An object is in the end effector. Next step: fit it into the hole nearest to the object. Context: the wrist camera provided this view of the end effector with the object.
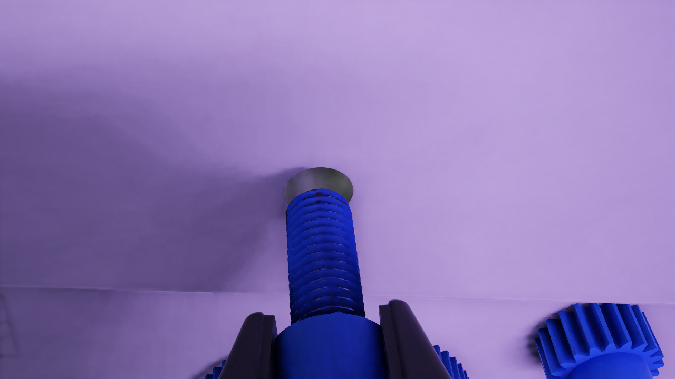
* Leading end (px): (318, 212)
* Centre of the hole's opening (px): (319, 193)
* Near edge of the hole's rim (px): (317, 168)
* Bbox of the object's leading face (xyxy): [285, 188, 351, 234]
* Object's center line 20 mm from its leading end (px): (330, 346)
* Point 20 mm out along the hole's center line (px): (329, 316)
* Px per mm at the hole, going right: 7.5
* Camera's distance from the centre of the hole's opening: 9.8 cm
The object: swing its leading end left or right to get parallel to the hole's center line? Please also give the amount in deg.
0°
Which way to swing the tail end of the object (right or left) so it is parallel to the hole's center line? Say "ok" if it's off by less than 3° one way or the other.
ok
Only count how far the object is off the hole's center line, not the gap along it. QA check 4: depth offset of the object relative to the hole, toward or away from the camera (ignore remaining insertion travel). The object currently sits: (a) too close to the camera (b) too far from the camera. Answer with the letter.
a
